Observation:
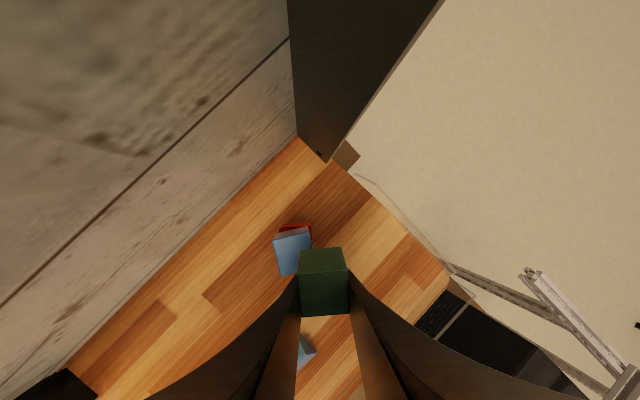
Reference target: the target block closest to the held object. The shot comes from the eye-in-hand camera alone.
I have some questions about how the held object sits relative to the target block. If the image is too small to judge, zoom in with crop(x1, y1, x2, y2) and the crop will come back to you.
crop(240, 180, 410, 350)
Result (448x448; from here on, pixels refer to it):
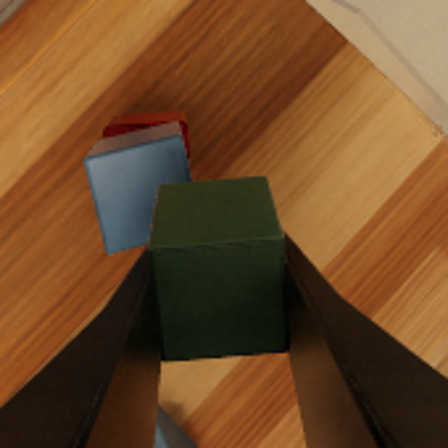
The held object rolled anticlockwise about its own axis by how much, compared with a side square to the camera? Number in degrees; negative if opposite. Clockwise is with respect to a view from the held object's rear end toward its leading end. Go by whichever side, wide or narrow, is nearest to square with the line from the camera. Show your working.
Across its leading end, its midline runs from [163, 231] to [270, 222]
Square to the camera, that would run from [163, 230] to [270, 224]
So it's rolled about 2° anticlockwise
Final answer: 2
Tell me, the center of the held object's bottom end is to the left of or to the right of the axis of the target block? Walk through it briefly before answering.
Leading end at [216, 227], target block at [143, 195]
Gap along the axis ≈ 11.4 mm
Pushed straight on, it lands at [212, 213]
Its miss has a component of 66.8 px to the right
Scale that way ≈ 3.43 px/mm
Offset = 66.8 / 3.43 = 19.5 mm
Final answer: right
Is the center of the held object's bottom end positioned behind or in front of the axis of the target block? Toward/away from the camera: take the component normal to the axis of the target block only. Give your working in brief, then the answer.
Leading end at [216, 227], target block at [143, 195]
Gap along the axis ≈ 11.4 mm
Pushed straight on, it lands at [212, 213]
Its miss has a component of 26.7 px away from the viewer
Scale that way ≈ 3.4 px/mm
Offset = 26.7 / 3.4 = 7.9 mm
Final answer: behind
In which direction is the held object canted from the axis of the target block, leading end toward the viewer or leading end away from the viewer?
toward
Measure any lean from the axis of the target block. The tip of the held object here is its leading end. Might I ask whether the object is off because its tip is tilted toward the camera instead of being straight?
Yes
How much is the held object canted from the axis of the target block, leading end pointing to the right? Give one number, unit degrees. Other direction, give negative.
5
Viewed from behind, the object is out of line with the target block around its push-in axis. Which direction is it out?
Clockwise
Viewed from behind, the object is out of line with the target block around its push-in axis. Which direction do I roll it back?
Counterclockwise
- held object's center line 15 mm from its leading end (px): [218, 262]
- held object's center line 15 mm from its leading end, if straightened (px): [223, 249]
